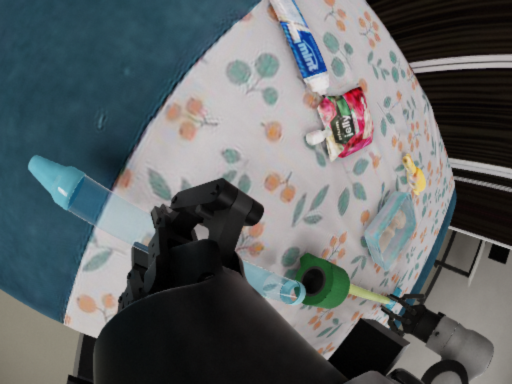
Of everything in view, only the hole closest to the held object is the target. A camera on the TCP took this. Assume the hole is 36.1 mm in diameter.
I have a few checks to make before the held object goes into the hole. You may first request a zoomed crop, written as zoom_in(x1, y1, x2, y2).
zoom_in(230, 240, 370, 380)
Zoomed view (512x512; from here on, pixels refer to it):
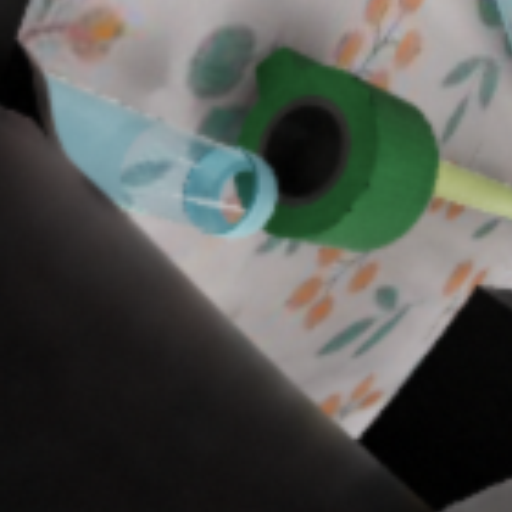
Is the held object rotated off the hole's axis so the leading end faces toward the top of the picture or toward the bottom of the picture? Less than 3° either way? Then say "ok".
ok
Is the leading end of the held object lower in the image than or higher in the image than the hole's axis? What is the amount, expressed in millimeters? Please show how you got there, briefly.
Leading end at [243, 197], hole at [301, 150]
Gap along the axis ≈ 23.8 mm
Pushed straight in, it lands at [283, 208]
Its miss has a component of 60.4 px toward the bottom of the picture
Scale that way ≈ 2.66 px/mm
Offset = 60.4 / 2.66 = 22.7 mm
=> 22.7 mm lower
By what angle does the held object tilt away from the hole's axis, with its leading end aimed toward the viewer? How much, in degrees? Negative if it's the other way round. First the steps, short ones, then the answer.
If it were straight, the held object would be seen about 42° from end-on
It's seen about 38° from end-on
Its tail end leans 42 - 38 = 4° toward the viewer, so its leading end points away from the viewer
=> -4
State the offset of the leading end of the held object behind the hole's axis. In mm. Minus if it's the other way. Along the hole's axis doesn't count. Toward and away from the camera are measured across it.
-0.7
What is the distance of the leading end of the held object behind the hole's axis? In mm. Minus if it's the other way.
-0.7
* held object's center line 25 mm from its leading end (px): [198, 183]
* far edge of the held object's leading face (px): [212, 186]
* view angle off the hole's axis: 39°
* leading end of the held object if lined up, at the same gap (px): [262, 136]
